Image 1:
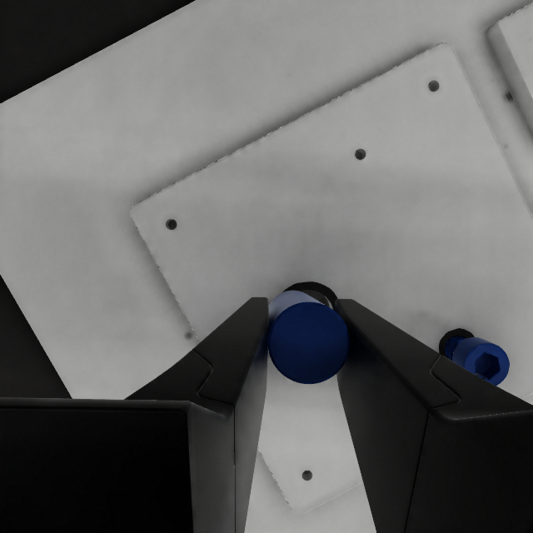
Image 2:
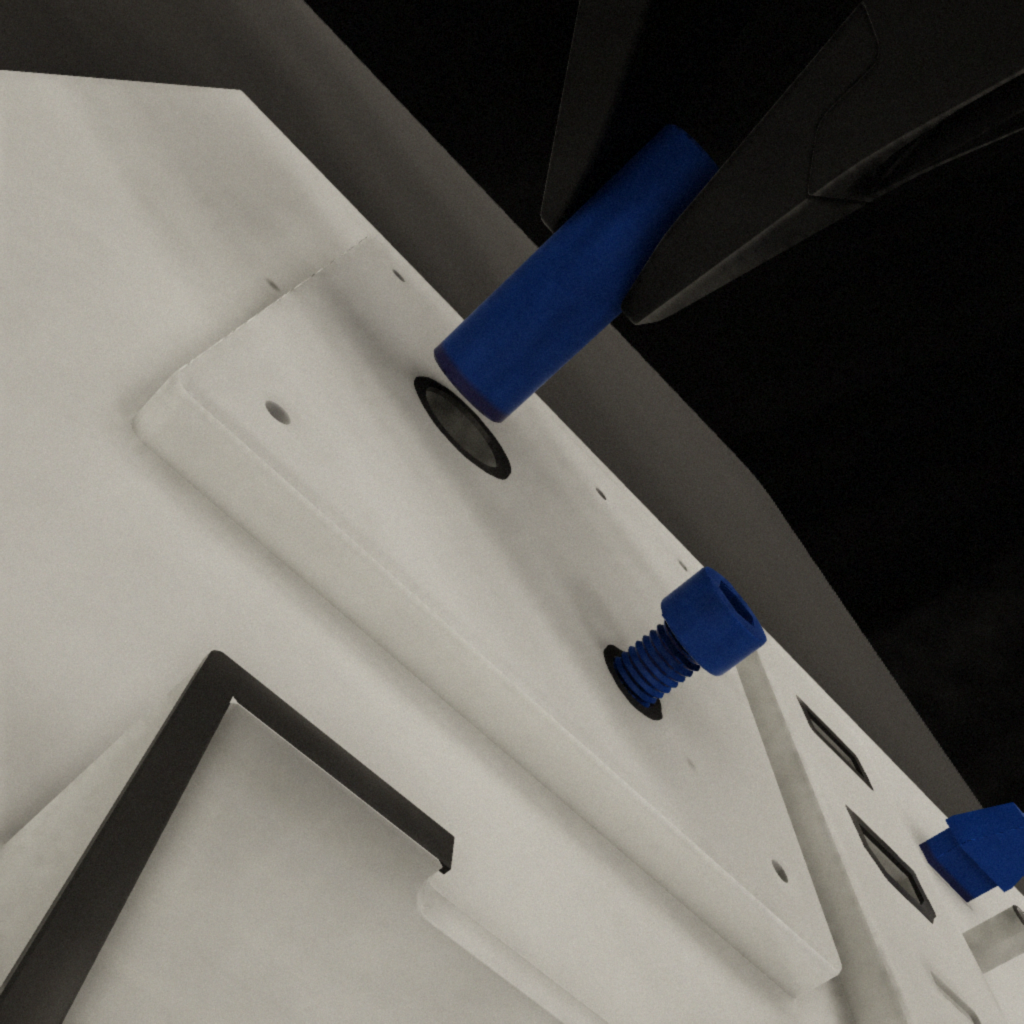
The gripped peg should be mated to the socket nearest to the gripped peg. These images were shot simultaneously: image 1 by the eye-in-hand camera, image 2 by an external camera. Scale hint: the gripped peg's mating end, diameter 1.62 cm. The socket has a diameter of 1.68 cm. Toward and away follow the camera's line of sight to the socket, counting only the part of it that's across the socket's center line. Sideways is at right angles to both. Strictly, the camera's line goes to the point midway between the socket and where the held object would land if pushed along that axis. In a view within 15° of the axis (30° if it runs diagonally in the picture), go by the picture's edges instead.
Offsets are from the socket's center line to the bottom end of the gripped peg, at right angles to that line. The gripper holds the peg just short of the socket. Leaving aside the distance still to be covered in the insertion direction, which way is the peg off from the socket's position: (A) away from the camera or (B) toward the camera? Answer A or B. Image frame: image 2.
A
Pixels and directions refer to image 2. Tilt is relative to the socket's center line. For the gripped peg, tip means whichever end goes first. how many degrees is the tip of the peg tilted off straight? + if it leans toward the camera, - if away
+4.9°
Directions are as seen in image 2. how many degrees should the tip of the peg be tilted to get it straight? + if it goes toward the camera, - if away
-4.9°
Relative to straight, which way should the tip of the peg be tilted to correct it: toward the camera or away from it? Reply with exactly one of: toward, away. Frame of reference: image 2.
away
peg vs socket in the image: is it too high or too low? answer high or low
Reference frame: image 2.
high
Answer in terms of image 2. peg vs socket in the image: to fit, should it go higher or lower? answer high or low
low
